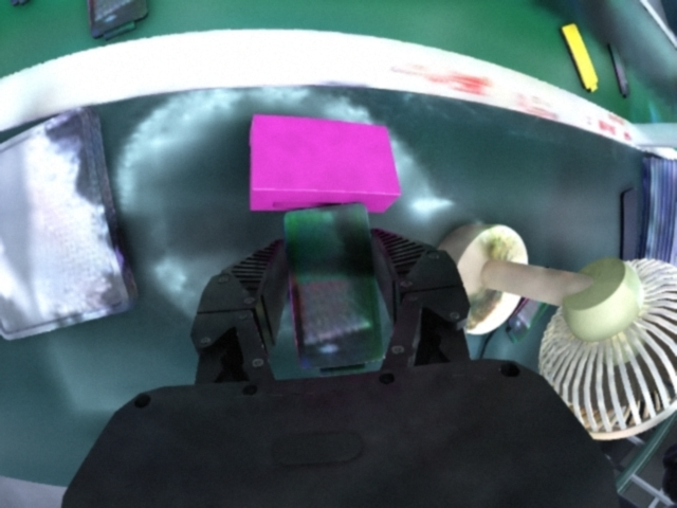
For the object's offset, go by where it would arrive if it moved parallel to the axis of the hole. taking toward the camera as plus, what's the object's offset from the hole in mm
-2.4 mm
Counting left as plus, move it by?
4.7 mm
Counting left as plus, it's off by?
-4.7 mm
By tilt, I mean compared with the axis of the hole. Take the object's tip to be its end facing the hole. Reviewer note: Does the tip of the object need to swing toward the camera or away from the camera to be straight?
The tip needs to swing 9° away from the camera.
